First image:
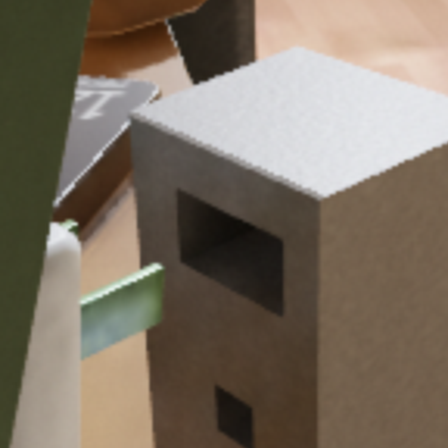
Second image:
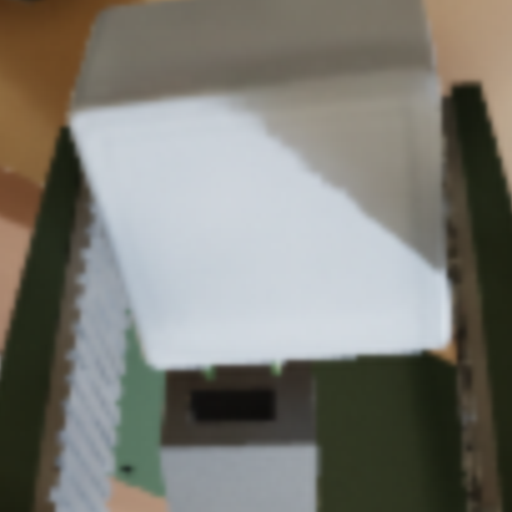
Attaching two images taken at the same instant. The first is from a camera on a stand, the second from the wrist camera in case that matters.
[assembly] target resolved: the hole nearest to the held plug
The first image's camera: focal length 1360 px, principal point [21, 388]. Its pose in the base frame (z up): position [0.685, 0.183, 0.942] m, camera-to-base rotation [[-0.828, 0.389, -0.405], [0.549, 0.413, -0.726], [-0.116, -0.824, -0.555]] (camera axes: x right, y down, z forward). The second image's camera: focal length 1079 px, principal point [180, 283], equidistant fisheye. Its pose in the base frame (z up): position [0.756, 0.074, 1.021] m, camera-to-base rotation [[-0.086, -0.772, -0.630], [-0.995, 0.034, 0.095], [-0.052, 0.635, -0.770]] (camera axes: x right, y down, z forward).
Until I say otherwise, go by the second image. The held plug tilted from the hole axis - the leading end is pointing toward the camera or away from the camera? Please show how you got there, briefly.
Leading end at [243, 365]
50 mm back along its center line: [193, 154]
If it were straight, that would be at [228, 137]
The difference has a component of 11.7 px toward the camera
At about 3.34 px/mm, that's 11.7 / 3.34 = 3.5 mm
Its back end leans asin(3.5 / 50) = 4° that way, so its leading end points away from the camera
Answer: away

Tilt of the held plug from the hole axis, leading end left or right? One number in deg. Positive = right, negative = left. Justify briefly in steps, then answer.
Leading end at [243, 365]
50 mm back along its center line: [193, 154]
If it were straight, that would be at [228, 137]
The difference has a component of 35.5 px left
At about 6.26 px/mm, that's 35.5 / 6.26 = 5.7 mm
Its back end leans asin(5.7 / 50) = 7° that way, so its leading end points right
Answer: 7

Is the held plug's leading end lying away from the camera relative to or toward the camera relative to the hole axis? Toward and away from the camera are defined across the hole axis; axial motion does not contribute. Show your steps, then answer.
The second image: leading end at [243, 365], hole at [231, 405]
The first image: leading end at [116, 269], hole at [228, 251]
Let g be the gap along the axis, d the offset away from the second image's camera, and s the offset to the right in the second image
s ≈ 2.9 mm
In the second image it looks 7.4 mm out along the axis: 0.7 g + 0.72 d - 0.01 s = 7.4
In the first image it looks -3.1 mm across the axis (down is positive): 0.85 d - 0.53 s = -3.1
Solving: g = 12.5 mm, d = -1.8 mm
Answer: toward

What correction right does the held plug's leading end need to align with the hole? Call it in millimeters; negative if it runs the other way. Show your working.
Leading end at [243, 365], hole at [231, 405]
Gap along the axis ≈ 12.5 mm
Pushed straight in, it lands at [246, 411]
Its miss has a component of 14.9 px right
Scale that way ≈ 5.05 px/mm
Offset = 14.9 / 5.05 = 3.0 mm
Answer: -3.0

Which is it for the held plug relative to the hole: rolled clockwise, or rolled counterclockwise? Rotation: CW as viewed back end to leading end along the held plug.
clockwise
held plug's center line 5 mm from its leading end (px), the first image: [80, 285]
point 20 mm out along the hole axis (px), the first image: [75, 321]
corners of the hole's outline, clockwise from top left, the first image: [175, 187], [283, 240], [284, 318], [179, 261]
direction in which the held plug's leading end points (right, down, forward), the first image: [0.77, -0.37, 0.52]
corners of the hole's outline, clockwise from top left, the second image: [189, 390], [274, 387], [274, 421], [187, 423]
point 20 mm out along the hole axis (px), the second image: [225, 329]
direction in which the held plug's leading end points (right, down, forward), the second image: [0.20, 0.71, 0.67]
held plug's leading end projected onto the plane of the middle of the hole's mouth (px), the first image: [209, 228]
